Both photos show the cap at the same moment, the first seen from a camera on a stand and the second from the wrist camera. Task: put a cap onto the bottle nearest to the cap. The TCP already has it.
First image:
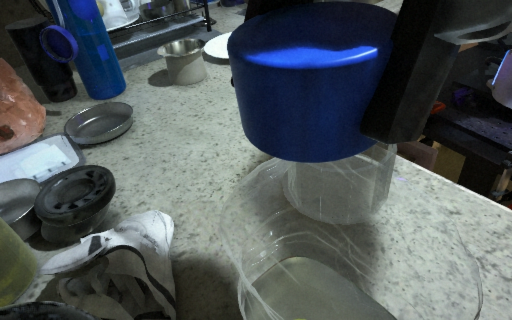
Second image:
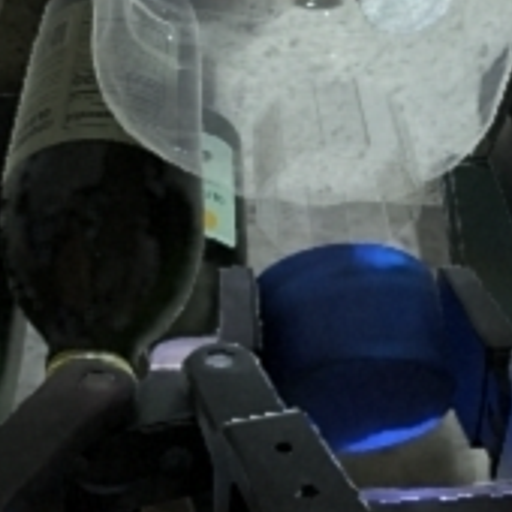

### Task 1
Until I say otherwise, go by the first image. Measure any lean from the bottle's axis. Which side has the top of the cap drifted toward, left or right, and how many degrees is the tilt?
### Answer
Left, 2°

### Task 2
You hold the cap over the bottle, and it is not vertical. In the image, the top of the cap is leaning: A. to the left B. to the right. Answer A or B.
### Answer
A

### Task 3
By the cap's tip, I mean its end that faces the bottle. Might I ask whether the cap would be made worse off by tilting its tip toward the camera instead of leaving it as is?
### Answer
No

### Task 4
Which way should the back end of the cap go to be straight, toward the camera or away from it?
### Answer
Away from the camera, by 2°.

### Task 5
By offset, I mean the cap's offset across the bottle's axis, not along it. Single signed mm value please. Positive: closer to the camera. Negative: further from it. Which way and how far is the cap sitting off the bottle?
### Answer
11.0

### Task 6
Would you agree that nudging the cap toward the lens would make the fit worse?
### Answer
Yes
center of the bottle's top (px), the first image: (340, 137)
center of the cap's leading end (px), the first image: (314, 117)
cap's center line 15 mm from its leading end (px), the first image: (312, 69)
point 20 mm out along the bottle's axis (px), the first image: (343, 83)
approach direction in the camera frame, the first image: [0.10, 0.78, 0.62]
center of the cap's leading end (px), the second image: (340, 300)
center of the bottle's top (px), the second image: (340, 206)
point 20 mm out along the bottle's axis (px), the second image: (352, 280)
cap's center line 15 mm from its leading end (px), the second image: (347, 361)
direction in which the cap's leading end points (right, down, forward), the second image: [-0.03, -0.81, 0.58]
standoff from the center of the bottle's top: 14.6 mm
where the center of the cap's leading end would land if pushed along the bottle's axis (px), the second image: (332, 248)
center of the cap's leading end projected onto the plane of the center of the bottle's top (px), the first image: (313, 157)

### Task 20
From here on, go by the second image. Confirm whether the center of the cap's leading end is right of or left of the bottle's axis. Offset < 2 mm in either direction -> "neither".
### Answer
left

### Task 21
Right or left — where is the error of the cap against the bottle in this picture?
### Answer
Left
